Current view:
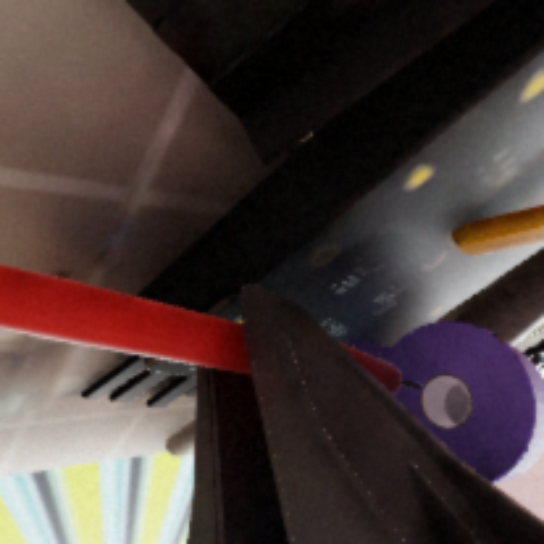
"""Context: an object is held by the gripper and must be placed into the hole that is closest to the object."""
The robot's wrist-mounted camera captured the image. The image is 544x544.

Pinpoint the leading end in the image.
x=421, y=387
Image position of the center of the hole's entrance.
x=446, y=401
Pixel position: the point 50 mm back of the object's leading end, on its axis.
x=264, y=352
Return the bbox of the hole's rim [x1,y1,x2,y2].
[422, 375, 471, 427]
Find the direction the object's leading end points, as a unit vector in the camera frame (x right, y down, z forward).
[0.71, 0.27, 0.65]
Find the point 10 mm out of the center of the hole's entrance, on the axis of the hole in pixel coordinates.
x=429, y=398
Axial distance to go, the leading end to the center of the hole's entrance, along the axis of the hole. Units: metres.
0.0019 m
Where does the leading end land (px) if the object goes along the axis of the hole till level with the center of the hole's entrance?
x=425, y=387
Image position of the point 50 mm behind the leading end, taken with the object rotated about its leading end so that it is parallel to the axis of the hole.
x=300, y=358
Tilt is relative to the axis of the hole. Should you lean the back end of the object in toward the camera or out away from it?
toward
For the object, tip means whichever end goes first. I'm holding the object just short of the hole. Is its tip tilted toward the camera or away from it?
Toward the camera.
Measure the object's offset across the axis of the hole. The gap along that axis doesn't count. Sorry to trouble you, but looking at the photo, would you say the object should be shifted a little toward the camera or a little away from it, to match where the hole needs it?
toward
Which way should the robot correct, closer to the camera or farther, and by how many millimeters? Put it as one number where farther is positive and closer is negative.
-5.4 mm
